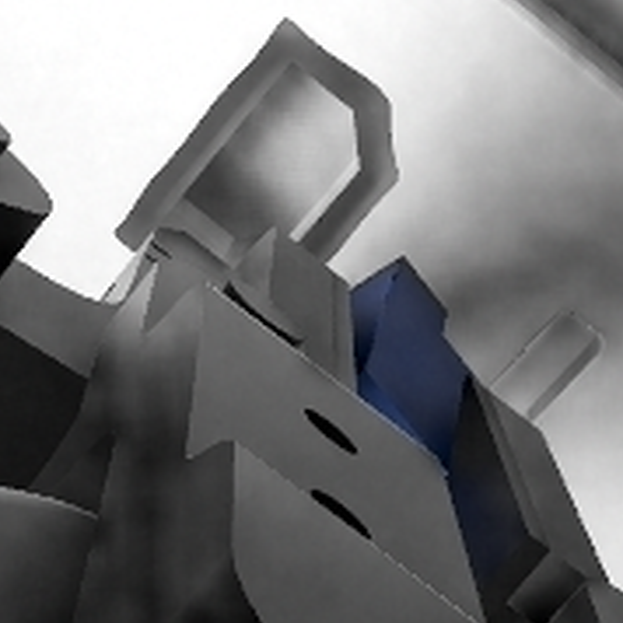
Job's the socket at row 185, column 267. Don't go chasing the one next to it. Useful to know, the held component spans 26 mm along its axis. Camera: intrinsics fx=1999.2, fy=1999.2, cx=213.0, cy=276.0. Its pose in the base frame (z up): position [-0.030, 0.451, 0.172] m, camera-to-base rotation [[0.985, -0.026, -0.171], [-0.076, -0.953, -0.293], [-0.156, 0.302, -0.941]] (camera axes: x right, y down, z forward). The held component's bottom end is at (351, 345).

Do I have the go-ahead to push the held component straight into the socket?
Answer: Not yet. Swing the held component's tail end 6.8° toward the viewer, pivoting on its leading end. Shift the held component 11 mm to the left and 8 mm toward the viewer. Then guide it straight in.
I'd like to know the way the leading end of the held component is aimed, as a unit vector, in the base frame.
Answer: [0.05, 0.10, -0.99]
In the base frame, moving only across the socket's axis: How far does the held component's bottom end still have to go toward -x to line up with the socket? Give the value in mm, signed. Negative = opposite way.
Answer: +7
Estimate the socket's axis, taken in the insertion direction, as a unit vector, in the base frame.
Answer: [0.00, 0.00, -1.00]
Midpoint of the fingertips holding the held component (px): (315, 457)
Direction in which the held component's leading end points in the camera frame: [0.20, -0.40, 0.89]
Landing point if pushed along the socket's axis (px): (357, 322)
